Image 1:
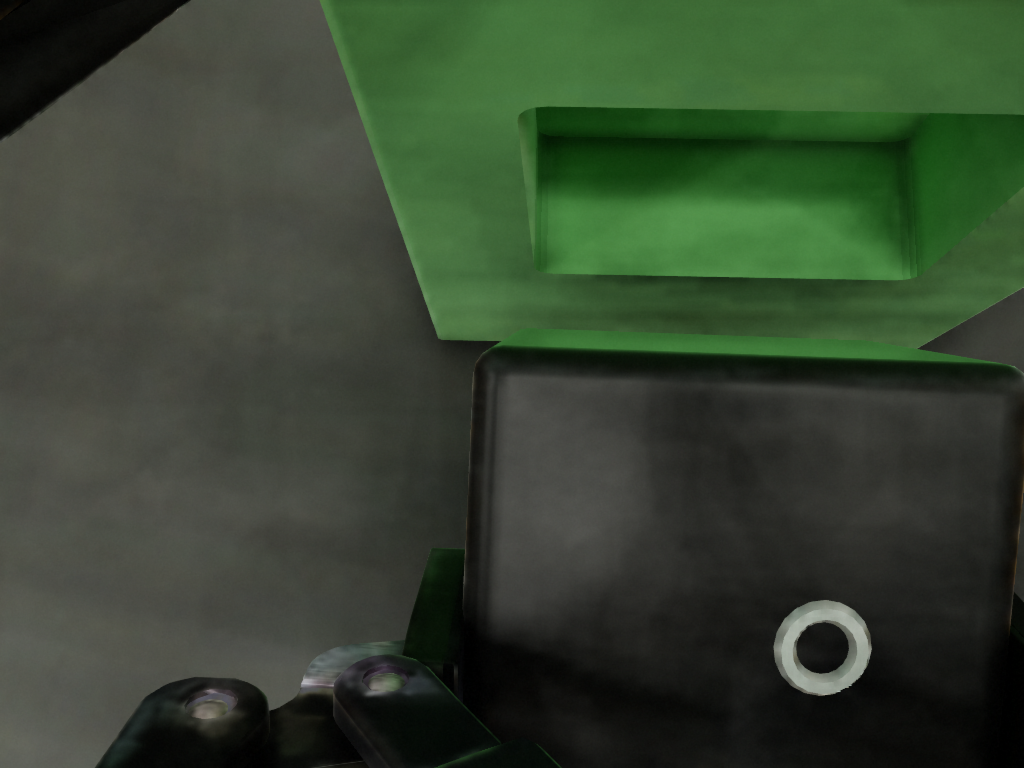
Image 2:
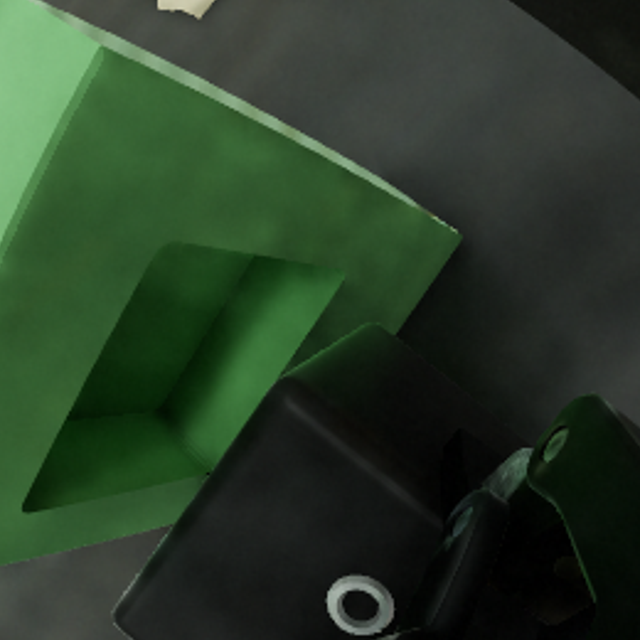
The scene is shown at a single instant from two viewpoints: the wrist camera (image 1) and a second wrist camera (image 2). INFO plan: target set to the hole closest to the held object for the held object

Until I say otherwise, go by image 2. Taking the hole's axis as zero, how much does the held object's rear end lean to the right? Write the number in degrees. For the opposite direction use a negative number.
7
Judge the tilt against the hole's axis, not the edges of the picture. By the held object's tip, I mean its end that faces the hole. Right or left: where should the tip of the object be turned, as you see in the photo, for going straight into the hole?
right
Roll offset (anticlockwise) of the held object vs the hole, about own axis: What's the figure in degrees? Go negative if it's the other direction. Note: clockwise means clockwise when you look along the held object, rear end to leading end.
0
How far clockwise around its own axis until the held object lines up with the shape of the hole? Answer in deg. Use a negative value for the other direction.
0
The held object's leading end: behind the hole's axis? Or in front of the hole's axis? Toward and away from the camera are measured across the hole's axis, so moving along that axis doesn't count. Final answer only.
behind
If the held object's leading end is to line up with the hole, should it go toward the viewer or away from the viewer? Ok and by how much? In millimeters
7 mm toward
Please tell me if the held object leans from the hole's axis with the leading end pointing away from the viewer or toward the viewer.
toward
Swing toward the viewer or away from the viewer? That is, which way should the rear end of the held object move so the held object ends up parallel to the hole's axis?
toward
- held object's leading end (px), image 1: [719, 342]
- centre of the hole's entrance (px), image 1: [757, 212]
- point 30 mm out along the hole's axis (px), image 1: [761, 393]
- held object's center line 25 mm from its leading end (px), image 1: [711, 492]
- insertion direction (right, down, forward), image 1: [0.02, -0.98, 0.19]
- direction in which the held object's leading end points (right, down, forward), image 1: [0.04, -1.00, -0.09]
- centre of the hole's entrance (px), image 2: [194, 385]
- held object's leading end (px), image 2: [248, 457]
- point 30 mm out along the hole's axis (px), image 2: [274, 468]
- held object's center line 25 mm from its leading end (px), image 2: [329, 522]
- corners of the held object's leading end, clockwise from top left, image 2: [283, 362], [368, 318], [228, 509], [105, 616]
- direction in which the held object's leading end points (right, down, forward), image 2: [-0.77, -0.60, 0.20]
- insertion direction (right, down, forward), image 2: [-0.65, -0.61, 0.45]
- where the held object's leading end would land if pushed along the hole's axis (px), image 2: [196, 401]
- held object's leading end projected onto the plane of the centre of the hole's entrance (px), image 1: [717, 221]
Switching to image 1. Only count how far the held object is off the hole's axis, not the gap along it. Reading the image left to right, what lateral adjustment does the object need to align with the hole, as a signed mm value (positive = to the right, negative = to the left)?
+7 mm
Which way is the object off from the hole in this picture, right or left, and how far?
Left, 7 mm
